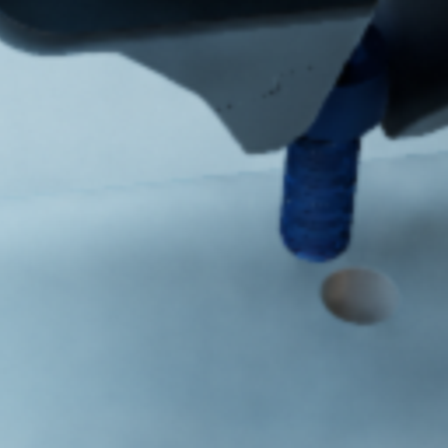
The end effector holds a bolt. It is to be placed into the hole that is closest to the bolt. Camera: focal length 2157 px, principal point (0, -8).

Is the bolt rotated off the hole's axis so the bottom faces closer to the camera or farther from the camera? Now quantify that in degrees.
1° farther
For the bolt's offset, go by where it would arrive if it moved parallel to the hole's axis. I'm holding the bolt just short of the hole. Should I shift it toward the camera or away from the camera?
I should shift it away from the camera.
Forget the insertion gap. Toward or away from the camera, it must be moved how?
Away from the camera
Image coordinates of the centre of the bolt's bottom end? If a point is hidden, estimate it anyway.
(314, 236)
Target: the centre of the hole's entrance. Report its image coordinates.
(360, 294)
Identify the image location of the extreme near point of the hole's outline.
(357, 322)
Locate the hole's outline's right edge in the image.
(399, 300)
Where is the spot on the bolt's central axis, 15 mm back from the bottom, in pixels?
(323, 137)
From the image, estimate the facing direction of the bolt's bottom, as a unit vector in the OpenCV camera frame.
[0.03, 0.77, 0.63]
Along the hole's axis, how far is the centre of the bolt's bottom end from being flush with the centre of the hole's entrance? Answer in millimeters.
14.4 mm
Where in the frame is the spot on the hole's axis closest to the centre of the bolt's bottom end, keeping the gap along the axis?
(372, 206)
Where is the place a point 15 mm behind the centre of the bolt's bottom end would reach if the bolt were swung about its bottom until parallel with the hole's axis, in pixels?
(326, 137)
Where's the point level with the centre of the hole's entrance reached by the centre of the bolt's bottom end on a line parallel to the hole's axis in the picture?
(304, 324)
